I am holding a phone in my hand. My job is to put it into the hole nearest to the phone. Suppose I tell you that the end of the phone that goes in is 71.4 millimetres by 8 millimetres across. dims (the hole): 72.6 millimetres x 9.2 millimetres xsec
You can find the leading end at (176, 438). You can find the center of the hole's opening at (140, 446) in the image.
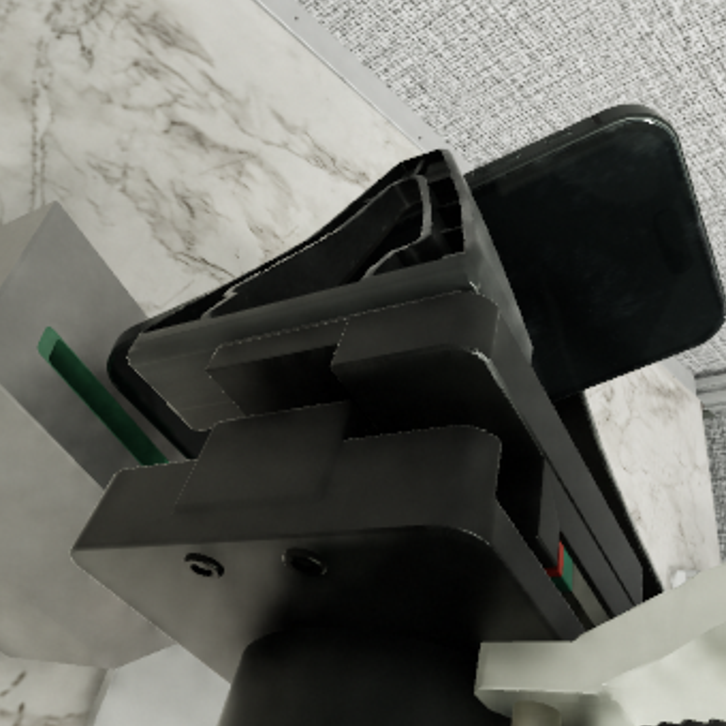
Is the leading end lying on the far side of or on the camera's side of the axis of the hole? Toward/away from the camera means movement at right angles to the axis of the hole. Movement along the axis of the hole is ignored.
Far side
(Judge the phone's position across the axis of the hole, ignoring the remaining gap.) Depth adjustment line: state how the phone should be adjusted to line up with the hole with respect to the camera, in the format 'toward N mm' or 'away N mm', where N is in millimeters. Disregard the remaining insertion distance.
toward 10.4 mm
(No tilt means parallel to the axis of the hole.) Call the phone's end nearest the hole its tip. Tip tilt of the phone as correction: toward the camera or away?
As correction, the tip should be tilted 7° toward the camera.
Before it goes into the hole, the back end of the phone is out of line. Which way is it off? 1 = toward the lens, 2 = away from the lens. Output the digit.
1
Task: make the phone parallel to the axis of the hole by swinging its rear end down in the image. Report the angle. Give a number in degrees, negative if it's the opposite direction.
0
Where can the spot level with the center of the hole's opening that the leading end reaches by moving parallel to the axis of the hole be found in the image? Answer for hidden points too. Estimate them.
(161, 445)
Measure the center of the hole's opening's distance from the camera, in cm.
20.3 cm
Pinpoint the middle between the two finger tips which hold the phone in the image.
(494, 281)
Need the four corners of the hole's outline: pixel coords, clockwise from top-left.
(58, 336), (214, 513), (211, 540), (47, 360)
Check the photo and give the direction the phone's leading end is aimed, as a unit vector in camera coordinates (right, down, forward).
[-0.90, 0.41, 0.18]
